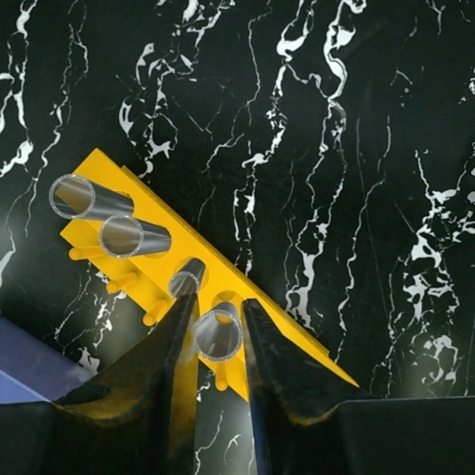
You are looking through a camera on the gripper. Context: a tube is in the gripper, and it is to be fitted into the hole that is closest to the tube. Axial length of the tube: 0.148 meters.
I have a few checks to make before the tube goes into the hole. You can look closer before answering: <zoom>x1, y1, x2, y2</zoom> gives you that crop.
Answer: <zoom>170, 250, 270, 350</zoom>
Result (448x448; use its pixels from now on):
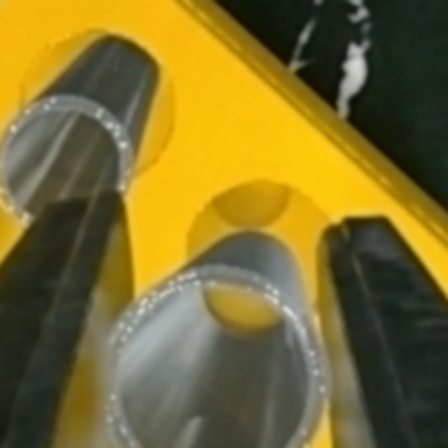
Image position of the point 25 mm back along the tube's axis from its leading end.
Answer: (246, 291)
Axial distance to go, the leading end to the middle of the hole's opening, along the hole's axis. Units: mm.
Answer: Unclear from nearly end-on: roughly 0 to 27 mm. A look from the side would help.
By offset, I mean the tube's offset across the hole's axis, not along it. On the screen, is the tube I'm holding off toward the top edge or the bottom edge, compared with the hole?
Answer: bottom
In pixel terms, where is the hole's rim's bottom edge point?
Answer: (261, 335)
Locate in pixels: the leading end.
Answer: (250, 282)
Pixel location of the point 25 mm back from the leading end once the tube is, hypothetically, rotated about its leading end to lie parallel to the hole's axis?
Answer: (254, 316)
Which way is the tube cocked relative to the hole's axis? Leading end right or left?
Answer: right
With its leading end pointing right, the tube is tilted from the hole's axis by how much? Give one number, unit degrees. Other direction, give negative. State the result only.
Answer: 2
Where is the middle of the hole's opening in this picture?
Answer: (261, 258)
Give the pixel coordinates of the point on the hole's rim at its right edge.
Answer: (339, 257)
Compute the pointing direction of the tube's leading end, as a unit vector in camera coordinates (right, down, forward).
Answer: [-0.01, 0.13, 0.99]
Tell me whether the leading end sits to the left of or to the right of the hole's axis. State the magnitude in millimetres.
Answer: 2 mm left
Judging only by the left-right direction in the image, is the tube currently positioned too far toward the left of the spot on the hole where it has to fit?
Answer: Yes
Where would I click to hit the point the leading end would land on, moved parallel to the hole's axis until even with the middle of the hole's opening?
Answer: (249, 280)
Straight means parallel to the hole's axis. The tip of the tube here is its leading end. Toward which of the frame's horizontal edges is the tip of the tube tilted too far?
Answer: Toward the bottom edge
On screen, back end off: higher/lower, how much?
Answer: Higher, 7°
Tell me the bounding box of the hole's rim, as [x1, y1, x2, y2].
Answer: [184, 181, 338, 335]
